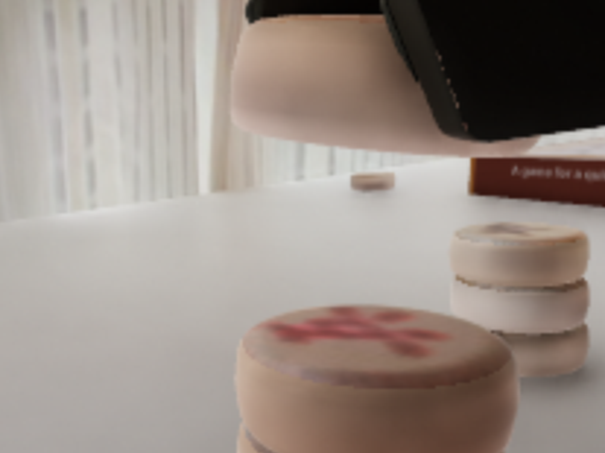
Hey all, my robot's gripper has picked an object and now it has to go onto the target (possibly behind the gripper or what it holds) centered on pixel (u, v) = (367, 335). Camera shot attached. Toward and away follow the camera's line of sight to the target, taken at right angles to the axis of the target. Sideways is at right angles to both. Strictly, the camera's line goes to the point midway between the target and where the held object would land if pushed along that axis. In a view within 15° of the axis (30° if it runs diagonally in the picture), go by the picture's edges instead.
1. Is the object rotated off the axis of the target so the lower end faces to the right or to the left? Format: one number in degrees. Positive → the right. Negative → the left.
-9
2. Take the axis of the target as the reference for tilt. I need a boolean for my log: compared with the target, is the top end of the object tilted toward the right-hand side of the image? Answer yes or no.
yes
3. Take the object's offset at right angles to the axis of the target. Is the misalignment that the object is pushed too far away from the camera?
No
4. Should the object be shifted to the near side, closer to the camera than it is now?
No
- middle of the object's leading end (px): [370, 141]
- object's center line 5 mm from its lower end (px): [380, 85]
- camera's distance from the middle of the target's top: 7.8 cm
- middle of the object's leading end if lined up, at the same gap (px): [370, 139]
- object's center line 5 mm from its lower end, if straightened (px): [371, 85]
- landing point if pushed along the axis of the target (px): [367, 342]
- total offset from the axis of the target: 2.1 mm
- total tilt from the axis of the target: 10°
